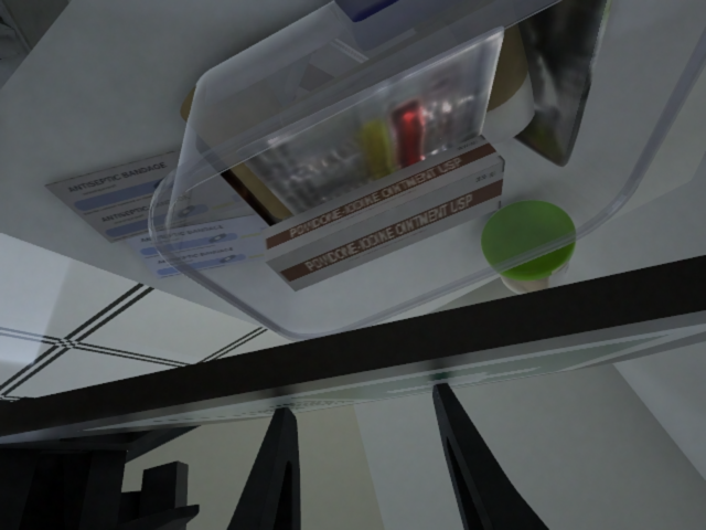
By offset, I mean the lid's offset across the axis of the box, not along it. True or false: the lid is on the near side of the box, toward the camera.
False
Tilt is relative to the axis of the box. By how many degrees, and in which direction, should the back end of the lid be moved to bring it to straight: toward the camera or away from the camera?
9°, toward the camera
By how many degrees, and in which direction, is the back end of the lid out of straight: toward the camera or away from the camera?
9°, away from the camera
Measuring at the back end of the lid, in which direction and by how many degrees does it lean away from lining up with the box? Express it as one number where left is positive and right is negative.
+11°
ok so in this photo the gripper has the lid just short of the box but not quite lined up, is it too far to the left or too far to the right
too far to the left
